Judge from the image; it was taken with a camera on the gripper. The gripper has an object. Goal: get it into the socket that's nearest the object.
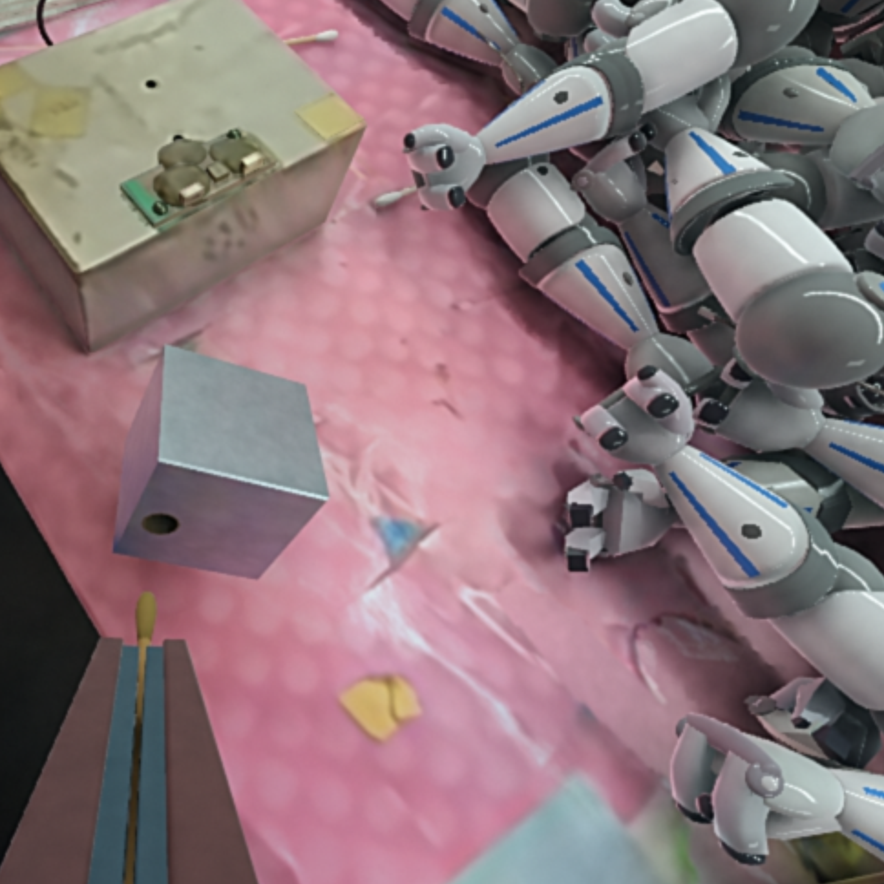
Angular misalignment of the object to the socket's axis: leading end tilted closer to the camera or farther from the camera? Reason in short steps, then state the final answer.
If it were straight, the object would be seen about 62° from end-on
It's seen about 47° from end-on
Its rear end leans 62 - 47 = 15° closer to the camera, so its leading end points farther from the camera
=> farther
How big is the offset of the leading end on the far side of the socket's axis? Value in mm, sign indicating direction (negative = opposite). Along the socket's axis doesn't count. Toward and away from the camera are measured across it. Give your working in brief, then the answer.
Leading end at [147, 593], socket at [160, 524]
Gap along the axis ≈ 15.7 mm
Pushed straight in, it lands at [150, 536]
Its miss has a component of 12.8 px farther from the camera
Scale that way ≈ 2.26 px/mm
Offset = 12.8 / 2.26 = 5.7 mm
=> 5.7
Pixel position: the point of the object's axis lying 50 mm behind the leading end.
[131, 836]
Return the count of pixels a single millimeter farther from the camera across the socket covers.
2.3
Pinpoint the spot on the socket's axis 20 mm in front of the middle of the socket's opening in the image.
[157, 600]
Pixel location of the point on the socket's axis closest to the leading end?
[158, 582]
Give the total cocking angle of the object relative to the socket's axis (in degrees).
16°
